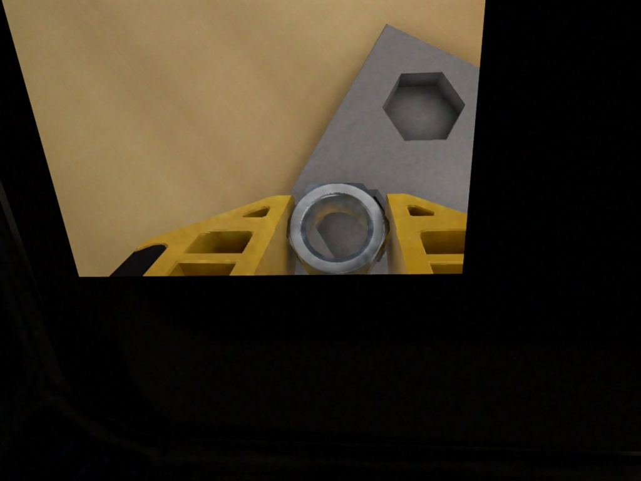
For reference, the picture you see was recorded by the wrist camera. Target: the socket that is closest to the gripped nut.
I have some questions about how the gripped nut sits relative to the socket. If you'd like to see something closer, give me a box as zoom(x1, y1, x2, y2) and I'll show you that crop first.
zoom(260, 140, 510, 390)
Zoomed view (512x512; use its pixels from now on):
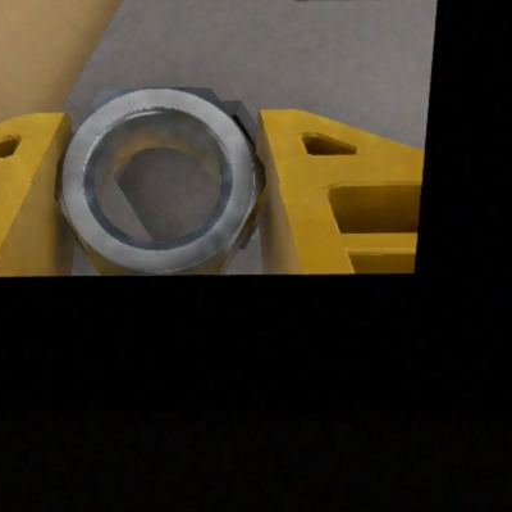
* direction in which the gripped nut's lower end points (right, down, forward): [0.07, 0.28, 0.96]
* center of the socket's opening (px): x=200, y=174

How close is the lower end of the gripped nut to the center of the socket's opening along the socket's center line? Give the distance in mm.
Hard to tell from nearly end-on: probably 18 to 33 mm. A side view would settle it.

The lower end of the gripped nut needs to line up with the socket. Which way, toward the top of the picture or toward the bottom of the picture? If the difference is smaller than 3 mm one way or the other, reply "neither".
up

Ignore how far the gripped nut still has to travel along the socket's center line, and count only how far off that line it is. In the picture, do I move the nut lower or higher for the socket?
Move it higher in the picture.
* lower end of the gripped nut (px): x=160, y=206

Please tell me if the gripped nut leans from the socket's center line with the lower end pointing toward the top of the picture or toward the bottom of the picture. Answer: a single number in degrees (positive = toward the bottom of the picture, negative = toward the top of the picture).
8
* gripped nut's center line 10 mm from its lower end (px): x=157, y=181
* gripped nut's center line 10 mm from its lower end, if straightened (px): x=159, y=193
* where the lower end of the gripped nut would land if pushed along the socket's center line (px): x=161, y=233
